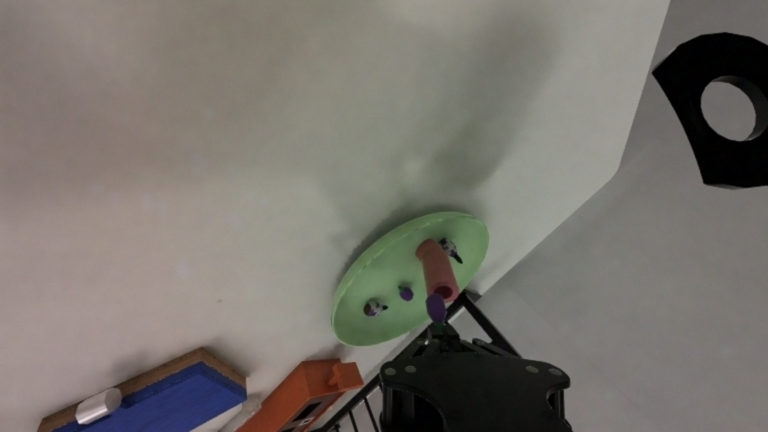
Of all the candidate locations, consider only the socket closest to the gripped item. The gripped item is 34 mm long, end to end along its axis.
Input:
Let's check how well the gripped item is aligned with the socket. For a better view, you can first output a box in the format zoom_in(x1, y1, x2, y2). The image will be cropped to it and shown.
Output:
zoom_in(380, 260, 480, 360)
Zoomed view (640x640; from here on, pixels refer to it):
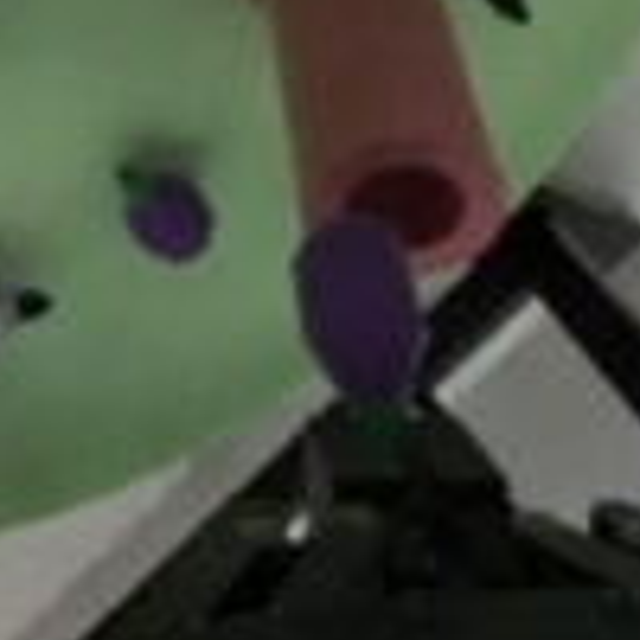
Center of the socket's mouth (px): (404, 210)
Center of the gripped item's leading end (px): (344, 238)
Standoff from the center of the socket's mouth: 11.2 mm
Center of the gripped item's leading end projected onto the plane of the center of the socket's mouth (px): (331, 173)

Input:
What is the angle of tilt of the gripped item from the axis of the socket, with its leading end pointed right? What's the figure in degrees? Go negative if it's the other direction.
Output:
0

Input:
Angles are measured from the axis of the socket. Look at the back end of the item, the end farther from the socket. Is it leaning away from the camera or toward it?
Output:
Away

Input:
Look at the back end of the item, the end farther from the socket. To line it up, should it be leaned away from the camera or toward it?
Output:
Toward it

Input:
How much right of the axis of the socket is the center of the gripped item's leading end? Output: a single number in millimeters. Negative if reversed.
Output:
-8.6

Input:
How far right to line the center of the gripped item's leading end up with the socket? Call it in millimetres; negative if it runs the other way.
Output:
+8.6

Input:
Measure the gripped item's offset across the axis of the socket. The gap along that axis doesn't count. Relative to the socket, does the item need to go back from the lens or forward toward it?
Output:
Back from the lens, 9.4 mm.

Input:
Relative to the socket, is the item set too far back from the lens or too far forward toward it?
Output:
Too far forward toward the lens, 9.4 mm.
